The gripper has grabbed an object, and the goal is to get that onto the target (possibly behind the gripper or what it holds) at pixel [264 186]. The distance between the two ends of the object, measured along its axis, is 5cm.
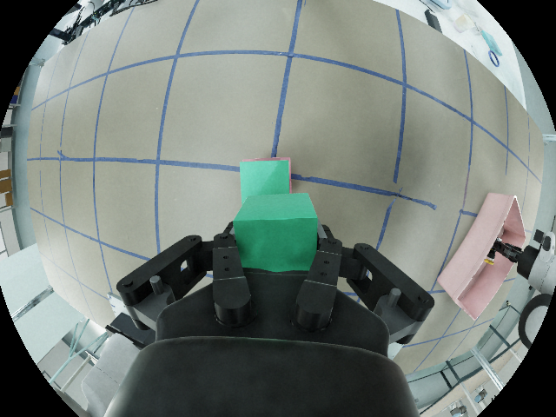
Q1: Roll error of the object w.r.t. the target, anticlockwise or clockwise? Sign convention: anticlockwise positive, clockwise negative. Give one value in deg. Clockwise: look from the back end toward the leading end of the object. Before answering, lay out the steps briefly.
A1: Across its leading end, its midline runs from [250, 222] to [308, 219]
Matched to the target, that would run from [250, 221] to [308, 220]
So it's rolled about 2° anticlockwise
Answer: 2
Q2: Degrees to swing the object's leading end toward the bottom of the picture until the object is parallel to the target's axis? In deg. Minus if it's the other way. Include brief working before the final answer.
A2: Leading end at [279, 220]
50 mm back along its center line: [277, 253]
If it were straight, that would be at [276, 244]
The difference has a component of 9.3 px toward the bottom of the picture
At about 1.49 px/mm, that's 9.3 / 1.49 = 6.2 mm
Its back end leans asin(6.2 / 50) = 7° that way, so its leading end points toward the top of the picture
Answer: 7
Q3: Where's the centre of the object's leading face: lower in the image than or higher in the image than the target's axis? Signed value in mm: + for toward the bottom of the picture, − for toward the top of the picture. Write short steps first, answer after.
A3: Leading end at [279, 220], target at [264, 186]
Gap along the axis ≈ 30.8 mm
Pushed straight on, it lands at [280, 211]
Its miss has a component of 25.3 px toward the bottom of the picture
Scale that way ≈ 1.01 px/mm
Offset = 25.3 / 1.01 = 25.0 mm
Answer: 25.0
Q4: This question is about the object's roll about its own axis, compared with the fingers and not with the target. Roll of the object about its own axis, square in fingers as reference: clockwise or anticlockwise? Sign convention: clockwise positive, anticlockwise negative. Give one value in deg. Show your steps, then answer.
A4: Across its leading end, its midline runs from [250, 222] to [308, 219]
Square in the fingers, that would run from [250, 219] to [308, 222]
So it's rolled about 6° anticlockwise
Answer: -6
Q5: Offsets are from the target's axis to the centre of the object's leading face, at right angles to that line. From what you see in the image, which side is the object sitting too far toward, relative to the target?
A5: The right
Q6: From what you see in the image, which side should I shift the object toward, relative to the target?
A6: The left
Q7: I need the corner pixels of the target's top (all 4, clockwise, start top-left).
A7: [239, 161], [289, 159], [290, 211], [241, 212]
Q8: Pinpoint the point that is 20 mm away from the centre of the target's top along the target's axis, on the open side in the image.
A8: [262, 189]
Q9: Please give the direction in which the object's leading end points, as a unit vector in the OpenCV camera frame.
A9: [0.03, -0.35, 0.94]
